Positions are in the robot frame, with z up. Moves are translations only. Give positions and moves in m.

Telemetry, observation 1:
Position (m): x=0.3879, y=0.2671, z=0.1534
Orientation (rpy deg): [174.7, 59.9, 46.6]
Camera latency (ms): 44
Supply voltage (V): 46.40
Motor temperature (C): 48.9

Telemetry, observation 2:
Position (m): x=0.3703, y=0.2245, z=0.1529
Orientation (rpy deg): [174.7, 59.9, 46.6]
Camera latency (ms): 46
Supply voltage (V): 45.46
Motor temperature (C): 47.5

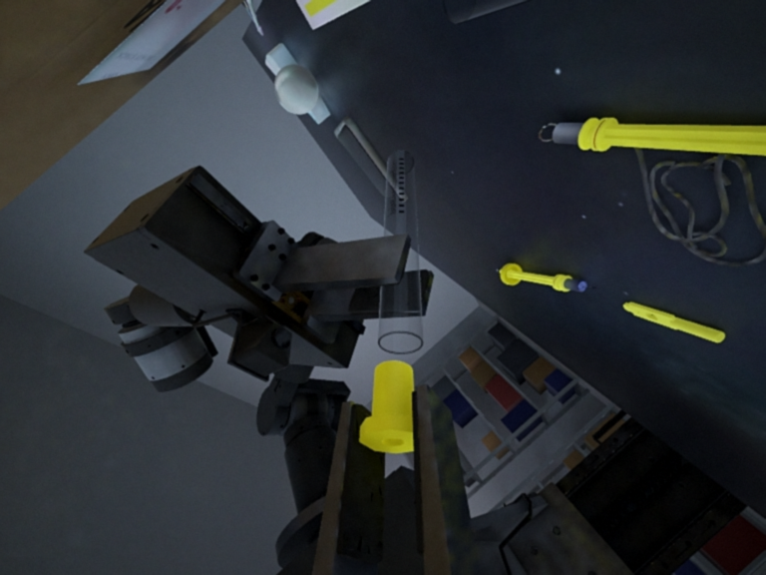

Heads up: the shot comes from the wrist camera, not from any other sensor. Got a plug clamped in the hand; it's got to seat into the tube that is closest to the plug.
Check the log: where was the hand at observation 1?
x=0.3879, y=0.2671, z=0.1534

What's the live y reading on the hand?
0.2245

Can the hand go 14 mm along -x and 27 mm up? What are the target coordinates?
x=0.3563, y=0.2245, z=0.1799
